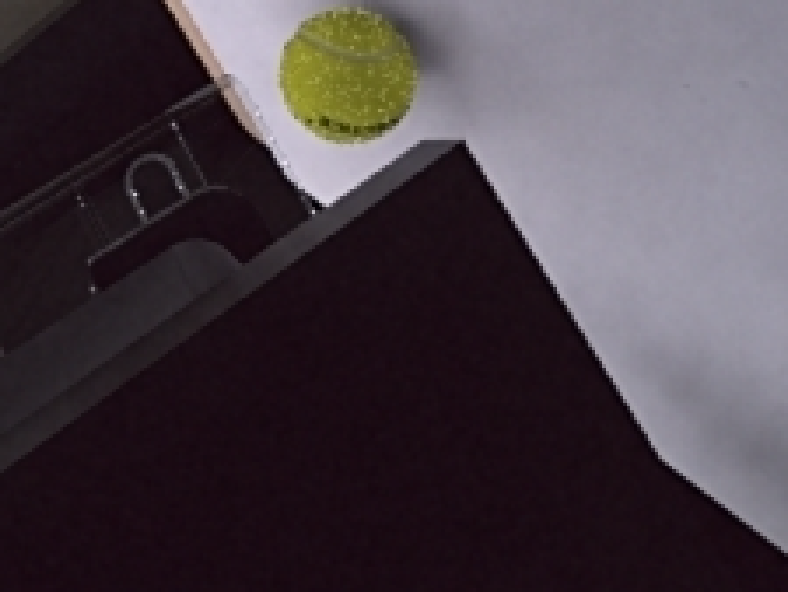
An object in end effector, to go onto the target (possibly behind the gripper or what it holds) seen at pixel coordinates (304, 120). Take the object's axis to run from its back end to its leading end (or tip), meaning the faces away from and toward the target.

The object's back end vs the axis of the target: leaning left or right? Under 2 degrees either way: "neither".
left

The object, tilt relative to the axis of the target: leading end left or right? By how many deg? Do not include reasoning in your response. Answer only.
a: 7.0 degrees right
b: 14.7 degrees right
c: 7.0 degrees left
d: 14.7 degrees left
b

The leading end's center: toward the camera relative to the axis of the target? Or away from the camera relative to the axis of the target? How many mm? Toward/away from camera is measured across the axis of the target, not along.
Hard to tell from this view: probably between 19.0 mm toward and 6.0 mm away. A closer look or another angle would help.

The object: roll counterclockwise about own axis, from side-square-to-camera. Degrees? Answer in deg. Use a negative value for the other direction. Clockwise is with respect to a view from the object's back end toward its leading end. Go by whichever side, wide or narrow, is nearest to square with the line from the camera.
-11.1

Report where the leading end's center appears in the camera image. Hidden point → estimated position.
(236, 195)

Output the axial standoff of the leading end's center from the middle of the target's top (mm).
47.4

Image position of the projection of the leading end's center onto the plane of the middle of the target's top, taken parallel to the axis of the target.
(305, 119)

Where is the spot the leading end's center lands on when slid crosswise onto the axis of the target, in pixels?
(236, 196)
